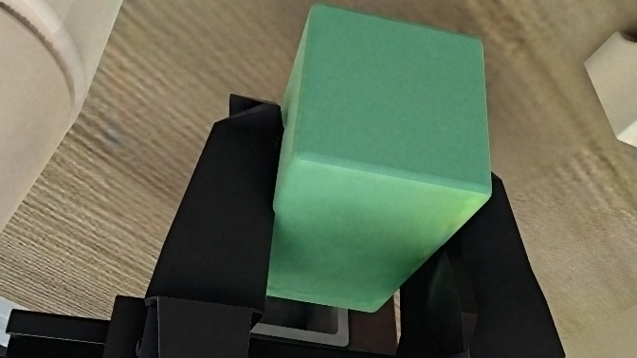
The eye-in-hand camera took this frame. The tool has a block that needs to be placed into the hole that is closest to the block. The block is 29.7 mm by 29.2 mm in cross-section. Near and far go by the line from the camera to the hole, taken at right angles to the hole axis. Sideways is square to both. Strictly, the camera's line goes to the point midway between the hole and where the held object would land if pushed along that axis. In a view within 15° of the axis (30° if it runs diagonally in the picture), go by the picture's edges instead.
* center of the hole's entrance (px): (284, 274)
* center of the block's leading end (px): (316, 240)
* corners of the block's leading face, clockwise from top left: (262, 171), (381, 193), (376, 315), (243, 294)
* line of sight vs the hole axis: 35 degrees
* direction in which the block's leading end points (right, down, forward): [-0.21, 0.49, 0.84]
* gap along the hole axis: 30.3 mm
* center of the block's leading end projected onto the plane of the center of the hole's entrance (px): (281, 304)
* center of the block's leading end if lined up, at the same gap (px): (318, 207)
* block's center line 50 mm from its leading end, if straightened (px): (406, 77)

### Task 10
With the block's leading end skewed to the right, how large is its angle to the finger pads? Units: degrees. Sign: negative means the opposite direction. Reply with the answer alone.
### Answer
0

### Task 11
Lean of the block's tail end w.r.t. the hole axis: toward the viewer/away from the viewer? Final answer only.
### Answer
toward

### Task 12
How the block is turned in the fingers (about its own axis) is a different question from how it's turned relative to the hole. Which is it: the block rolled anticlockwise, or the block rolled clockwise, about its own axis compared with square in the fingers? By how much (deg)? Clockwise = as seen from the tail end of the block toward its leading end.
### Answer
clockwise, 1 degree

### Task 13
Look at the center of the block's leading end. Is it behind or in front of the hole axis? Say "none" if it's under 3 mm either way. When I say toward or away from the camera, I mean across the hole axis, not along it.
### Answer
in front

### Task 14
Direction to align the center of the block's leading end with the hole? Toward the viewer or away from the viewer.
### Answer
away

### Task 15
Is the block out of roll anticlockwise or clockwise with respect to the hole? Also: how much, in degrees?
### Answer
clockwise, 2 degrees

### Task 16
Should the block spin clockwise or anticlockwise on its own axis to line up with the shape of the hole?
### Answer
anticlockwise
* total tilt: 13 degrees
